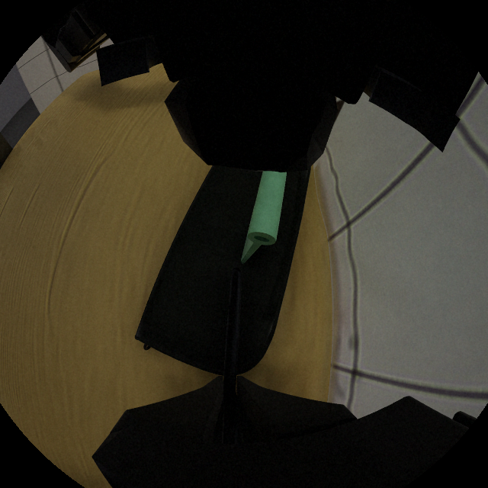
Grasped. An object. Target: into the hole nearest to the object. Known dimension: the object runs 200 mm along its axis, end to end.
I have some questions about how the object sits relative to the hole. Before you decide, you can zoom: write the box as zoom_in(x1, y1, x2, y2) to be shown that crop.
zoom_in(180, 190, 320, 330)
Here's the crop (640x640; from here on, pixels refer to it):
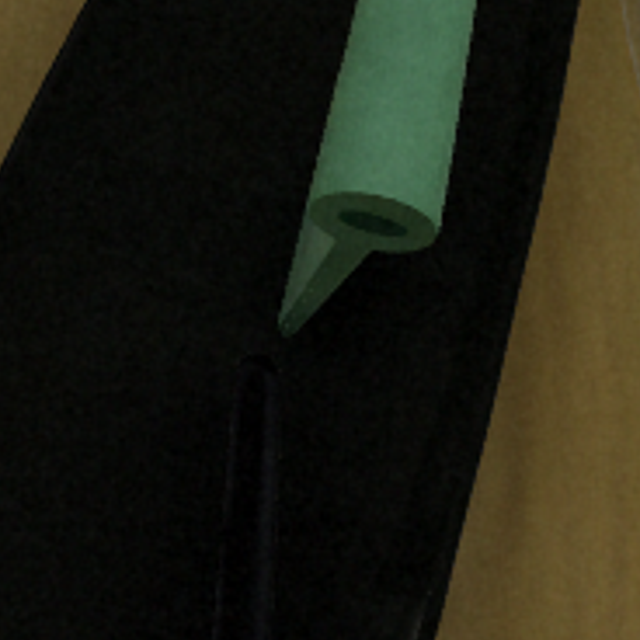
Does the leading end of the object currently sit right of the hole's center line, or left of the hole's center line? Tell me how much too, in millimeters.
Left, 8.4 mm
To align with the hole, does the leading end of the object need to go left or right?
Right
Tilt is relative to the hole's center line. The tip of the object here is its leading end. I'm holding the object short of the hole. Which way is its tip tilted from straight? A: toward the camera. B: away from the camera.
A
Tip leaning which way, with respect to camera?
Toward the camera.
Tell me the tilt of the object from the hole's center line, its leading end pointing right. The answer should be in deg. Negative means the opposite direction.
-9
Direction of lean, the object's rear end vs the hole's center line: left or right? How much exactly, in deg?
Right, 9°
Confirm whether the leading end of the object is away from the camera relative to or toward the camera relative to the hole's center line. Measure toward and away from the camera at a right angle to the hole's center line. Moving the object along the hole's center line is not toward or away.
Away
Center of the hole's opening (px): (372, 223)
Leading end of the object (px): (259, 353)
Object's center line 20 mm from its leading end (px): (245, 537)
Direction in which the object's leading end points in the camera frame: [0.07, -0.99, 0.10]
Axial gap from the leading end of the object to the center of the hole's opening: 12.9 mm
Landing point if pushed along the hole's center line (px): (286, 243)
